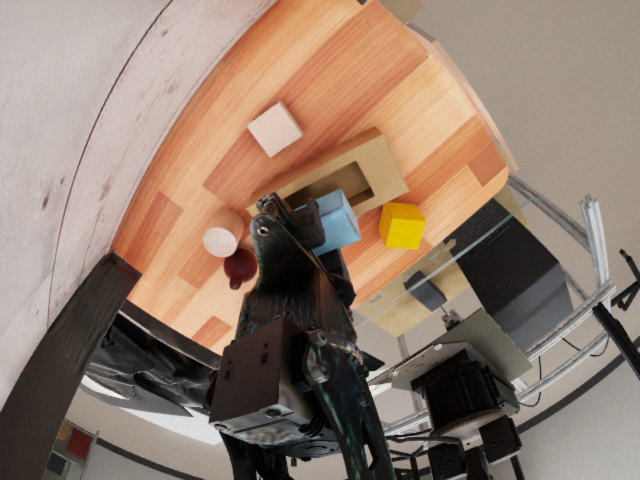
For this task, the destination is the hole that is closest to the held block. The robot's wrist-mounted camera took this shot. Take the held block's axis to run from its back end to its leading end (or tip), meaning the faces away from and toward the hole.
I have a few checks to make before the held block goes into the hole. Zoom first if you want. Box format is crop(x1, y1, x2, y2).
crop(200, 90, 420, 310)
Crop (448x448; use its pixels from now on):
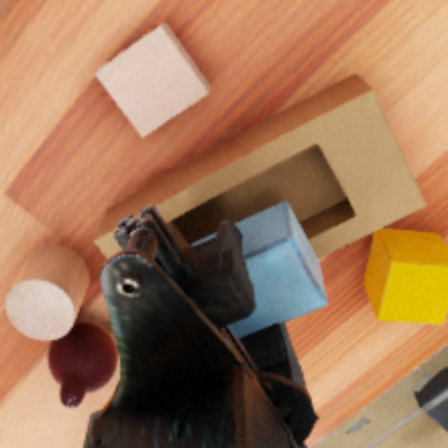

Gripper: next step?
Turn the held block 2.4° counterclockwise, as seen from its back end. Shift the held block 12 mm right and 15 mm closer to the camera. Then guide it straight in.

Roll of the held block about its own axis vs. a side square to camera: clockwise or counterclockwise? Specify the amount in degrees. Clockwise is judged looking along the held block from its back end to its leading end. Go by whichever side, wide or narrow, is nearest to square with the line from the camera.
29.8° counterclockwise
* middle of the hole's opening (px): (258,220)
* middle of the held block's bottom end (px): (227,265)
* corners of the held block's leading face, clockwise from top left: (136,268), (287,198), (320,263), (175,325)
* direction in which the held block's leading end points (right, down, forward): [0.00, -0.55, 0.84]
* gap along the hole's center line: 5 mm
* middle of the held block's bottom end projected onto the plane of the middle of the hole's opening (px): (227,259)
